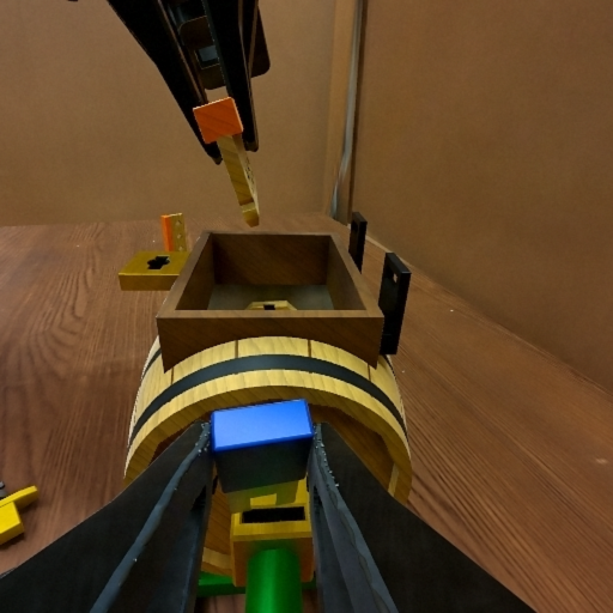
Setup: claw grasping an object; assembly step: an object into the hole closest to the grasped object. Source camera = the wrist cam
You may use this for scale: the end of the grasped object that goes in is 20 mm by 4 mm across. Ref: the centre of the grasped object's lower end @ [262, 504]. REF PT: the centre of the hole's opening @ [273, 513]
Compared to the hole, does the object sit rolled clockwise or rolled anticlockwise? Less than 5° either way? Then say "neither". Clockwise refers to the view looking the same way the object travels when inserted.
anticlockwise
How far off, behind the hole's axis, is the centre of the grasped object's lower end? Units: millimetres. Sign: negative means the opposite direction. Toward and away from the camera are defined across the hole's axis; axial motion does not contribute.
-4.0
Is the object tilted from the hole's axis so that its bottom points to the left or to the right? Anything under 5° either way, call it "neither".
neither
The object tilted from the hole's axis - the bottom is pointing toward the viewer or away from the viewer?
away
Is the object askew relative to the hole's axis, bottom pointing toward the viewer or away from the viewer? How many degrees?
away, 17°
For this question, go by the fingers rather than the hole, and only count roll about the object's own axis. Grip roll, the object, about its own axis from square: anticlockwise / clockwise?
anticlockwise
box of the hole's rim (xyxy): [240, 504, 306, 522]
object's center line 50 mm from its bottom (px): [262, 424]
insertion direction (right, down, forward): [-0.05, 0.89, 0.46]
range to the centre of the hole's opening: 14.6 cm
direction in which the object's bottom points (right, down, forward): [-0.08, 0.72, 0.69]
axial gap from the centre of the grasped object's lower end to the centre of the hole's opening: 10.2 mm
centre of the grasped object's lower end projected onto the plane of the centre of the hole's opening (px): [262, 525]
